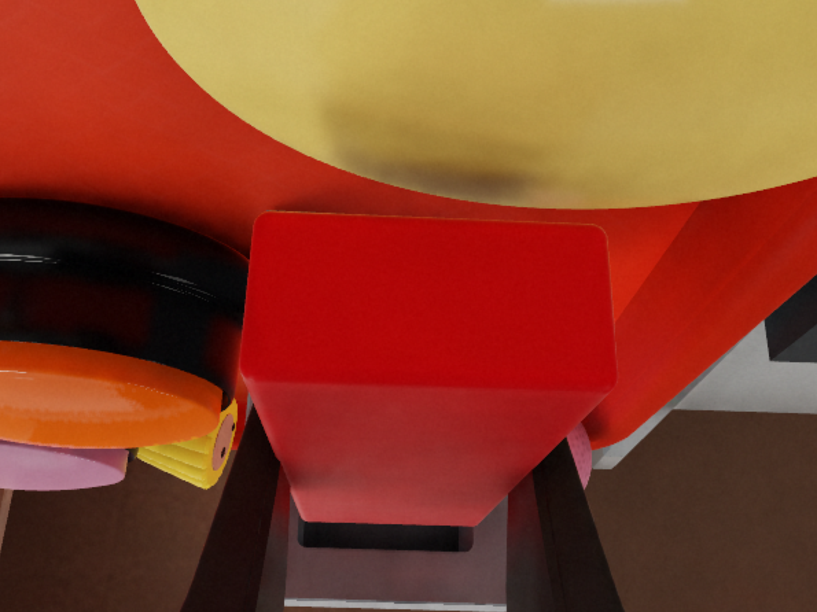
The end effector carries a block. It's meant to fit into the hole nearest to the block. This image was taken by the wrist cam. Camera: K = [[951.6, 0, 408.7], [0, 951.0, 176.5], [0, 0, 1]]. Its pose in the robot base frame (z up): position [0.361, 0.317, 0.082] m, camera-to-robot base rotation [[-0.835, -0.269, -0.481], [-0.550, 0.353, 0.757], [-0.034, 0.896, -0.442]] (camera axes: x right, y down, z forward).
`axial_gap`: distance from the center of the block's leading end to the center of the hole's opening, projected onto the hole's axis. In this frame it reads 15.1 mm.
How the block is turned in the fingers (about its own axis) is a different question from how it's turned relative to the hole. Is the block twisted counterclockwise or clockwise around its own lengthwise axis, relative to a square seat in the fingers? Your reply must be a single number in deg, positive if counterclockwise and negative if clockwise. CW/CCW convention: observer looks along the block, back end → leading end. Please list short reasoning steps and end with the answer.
Across its leading end, its midline runs from (302, 476) to (479, 482)
Square in the fingers, that would run from (302, 477) to (479, 481)
So it's rolled about 0°
Final answer: 0
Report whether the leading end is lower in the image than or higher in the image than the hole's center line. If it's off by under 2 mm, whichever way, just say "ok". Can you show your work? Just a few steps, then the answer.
Leading end at (391, 479), hole at (386, 502)
Gap along the axis ≈ 15.1 mm
Pushed straight in, it lands at (387, 492)
Its miss has a component of 9.2 px toward the top of the picture
Scale that way ≈ 5.97 px/mm
Offset = 9.2 / 5.97 = 1.5 mm
Final answer: ok
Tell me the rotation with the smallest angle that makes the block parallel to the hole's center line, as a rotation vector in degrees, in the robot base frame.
[0, 0, -1]
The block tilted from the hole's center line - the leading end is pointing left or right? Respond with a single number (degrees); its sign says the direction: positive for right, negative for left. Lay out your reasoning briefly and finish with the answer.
Leading end at (391, 479)
50 mm back along its center line: (406, 410)
If it were straight, that would be at (411, 411)
The difference has a component of 4.6 px left
At about 8.74 px/mm, that's 4.6 / 8.74 = 0.5 mm
Its back end leans asin(0.5 / 50) = 1° that way, so its leading end points right
Final answer: 1
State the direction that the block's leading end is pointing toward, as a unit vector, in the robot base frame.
[-0.51, 0.86, 0.00]
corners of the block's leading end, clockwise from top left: (305, 433), (479, 438), (480, 527), (299, 522)
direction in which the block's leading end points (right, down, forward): [-0.05, 0.44, 0.90]
